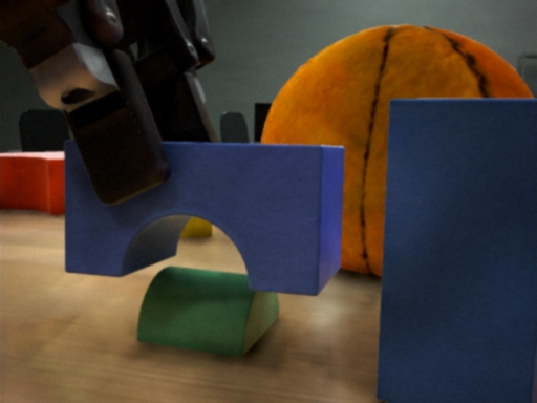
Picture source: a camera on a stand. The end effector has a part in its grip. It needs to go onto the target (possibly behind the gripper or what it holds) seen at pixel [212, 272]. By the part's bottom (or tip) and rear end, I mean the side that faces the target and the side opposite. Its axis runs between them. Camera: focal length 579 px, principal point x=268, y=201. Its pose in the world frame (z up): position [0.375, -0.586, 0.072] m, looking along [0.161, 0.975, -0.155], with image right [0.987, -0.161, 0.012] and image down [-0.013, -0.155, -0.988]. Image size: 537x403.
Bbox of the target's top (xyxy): [157, 263, 265, 282]
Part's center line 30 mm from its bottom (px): x=209, y=171
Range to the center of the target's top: 19.3 cm
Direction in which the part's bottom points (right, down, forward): [-0.02, 1.00, 0.09]
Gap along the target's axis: 4.6 mm
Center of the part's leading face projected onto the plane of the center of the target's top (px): x=208, y=285
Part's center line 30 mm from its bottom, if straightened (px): x=207, y=172
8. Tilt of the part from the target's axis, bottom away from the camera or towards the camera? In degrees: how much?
Towards, 4°
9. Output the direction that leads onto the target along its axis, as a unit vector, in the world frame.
[0.00, 0.00, -1.00]
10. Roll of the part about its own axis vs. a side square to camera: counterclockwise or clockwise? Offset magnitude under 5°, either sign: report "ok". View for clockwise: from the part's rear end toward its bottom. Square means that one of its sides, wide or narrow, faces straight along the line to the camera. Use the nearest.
Clockwise
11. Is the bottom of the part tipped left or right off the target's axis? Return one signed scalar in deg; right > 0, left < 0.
-1
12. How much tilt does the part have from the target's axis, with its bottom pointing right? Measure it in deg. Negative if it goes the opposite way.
-1
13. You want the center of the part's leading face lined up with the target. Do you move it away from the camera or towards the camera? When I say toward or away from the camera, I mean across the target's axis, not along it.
Away
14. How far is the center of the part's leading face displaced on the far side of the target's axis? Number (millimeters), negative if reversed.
-14.8
